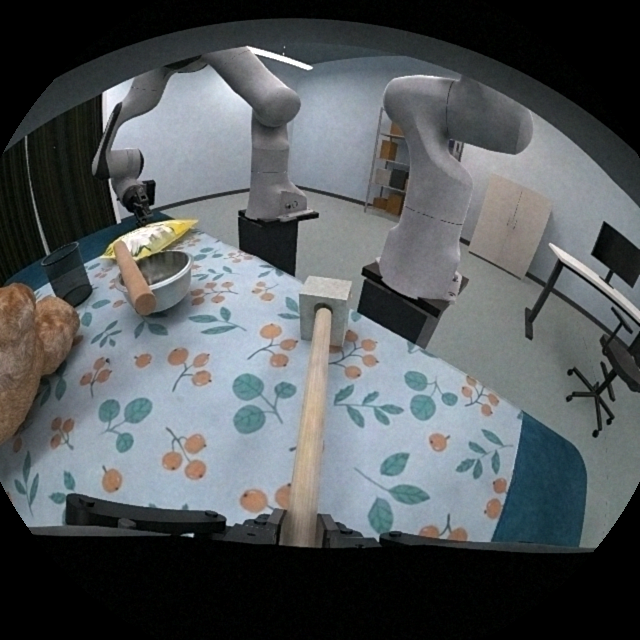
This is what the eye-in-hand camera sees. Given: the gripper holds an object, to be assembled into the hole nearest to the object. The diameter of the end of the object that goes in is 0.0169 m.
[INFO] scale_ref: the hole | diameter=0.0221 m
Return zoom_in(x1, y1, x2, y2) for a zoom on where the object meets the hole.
zoom_in(290, 260, 390, 360)
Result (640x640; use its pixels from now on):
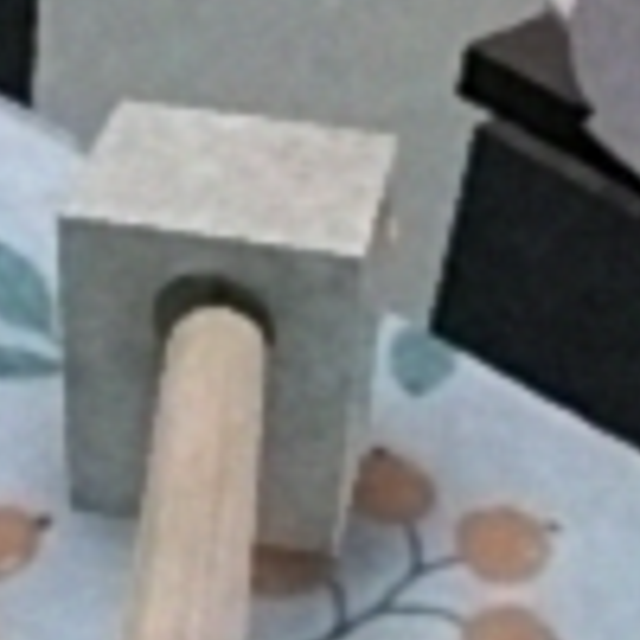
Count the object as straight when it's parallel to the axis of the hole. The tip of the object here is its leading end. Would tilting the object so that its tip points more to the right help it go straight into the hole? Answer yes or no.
yes
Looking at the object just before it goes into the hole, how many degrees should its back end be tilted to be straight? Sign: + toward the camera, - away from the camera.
-6°
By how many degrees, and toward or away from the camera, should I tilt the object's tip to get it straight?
6 degrees, toward the camera.
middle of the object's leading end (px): [216, 347]
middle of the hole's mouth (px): [212, 325]
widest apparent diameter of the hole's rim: 125 px
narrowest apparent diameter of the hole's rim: 99 px
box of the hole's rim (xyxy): [151, 272, 273, 376]
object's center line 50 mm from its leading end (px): [196, 532]
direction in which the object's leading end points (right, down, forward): [0.07, -0.56, 0.82]
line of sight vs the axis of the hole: 37°
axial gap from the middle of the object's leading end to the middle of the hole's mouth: 5.6 mm
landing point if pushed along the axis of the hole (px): [223, 329]
